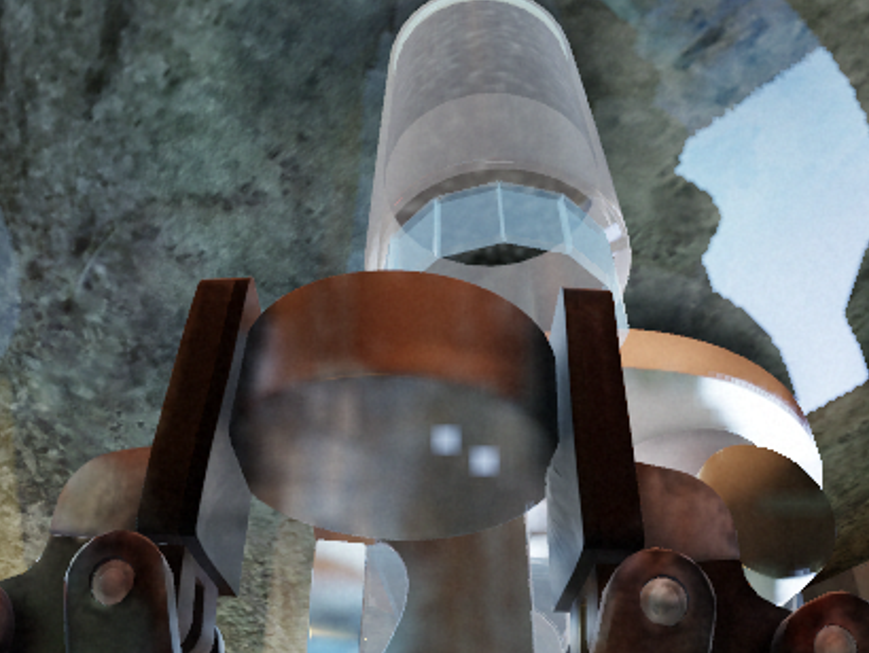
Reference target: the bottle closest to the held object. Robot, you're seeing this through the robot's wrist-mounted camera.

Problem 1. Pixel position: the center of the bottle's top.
(503, 334)

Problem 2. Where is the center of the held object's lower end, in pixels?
(398, 374)

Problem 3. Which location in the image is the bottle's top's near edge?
(508, 235)

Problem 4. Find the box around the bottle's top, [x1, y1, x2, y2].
[377, 235, 627, 414]

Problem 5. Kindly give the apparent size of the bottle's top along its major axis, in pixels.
251 px

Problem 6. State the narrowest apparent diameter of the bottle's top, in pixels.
177 px

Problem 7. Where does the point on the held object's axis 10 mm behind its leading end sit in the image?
(394, 437)

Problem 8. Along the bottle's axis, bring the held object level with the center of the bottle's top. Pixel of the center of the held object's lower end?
(401, 328)

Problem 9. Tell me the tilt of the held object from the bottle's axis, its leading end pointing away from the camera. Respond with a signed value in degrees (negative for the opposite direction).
-6

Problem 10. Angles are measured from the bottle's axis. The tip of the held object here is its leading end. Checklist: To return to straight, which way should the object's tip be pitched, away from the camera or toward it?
The tip should be pitched 6° away from the camera.

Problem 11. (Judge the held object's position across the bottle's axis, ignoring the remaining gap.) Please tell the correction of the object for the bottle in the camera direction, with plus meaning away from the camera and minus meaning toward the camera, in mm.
+2 mm

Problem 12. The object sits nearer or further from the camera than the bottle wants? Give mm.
Nearer, 2 mm.
